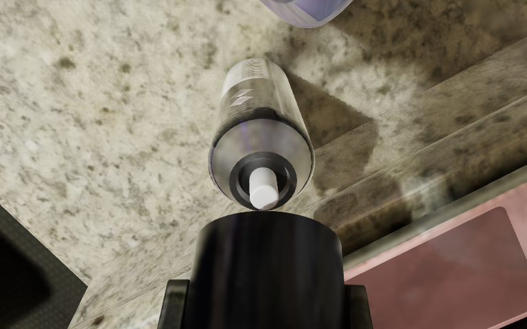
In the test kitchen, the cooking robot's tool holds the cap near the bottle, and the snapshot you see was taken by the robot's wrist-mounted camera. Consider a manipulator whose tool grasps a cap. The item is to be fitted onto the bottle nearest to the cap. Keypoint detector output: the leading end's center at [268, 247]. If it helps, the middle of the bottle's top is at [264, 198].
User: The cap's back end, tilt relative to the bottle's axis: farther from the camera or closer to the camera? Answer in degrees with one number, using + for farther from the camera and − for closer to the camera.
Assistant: 25

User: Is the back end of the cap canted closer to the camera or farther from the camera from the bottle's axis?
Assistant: Farther

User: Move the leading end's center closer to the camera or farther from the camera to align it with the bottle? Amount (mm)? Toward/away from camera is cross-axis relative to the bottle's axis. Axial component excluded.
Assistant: 5.4 mm closer

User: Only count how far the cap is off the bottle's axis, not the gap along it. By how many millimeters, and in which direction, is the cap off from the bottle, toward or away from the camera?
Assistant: 5.4 mm away from the camera

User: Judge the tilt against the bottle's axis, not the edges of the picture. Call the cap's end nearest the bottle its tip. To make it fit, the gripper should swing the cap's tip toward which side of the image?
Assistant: Left

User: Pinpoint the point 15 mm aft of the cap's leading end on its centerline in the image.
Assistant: [266, 288]

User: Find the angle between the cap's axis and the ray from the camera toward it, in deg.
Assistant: 64

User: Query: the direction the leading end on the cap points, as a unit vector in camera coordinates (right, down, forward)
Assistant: [0.04, -0.79, 0.62]

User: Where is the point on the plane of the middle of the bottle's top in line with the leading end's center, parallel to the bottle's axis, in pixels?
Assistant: [265, 210]

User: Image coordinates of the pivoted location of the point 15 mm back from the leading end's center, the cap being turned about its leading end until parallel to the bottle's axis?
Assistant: [270, 276]
